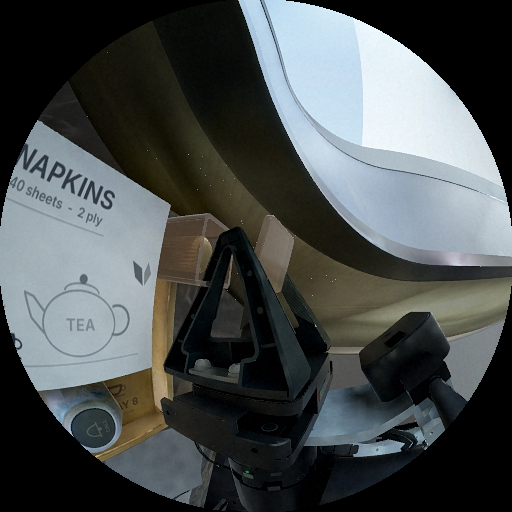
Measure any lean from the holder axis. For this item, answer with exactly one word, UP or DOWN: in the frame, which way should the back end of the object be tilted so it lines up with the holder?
UP
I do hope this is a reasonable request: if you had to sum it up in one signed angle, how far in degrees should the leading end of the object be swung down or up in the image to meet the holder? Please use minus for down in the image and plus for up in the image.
-8°
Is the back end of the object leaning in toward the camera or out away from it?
toward
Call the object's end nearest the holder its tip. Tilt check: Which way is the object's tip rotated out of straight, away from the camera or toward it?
The tip is rotated 15° away from the camera.
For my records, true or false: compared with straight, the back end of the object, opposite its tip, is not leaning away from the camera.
True
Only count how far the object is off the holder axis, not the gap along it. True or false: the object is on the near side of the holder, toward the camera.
False
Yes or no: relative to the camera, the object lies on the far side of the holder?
Yes
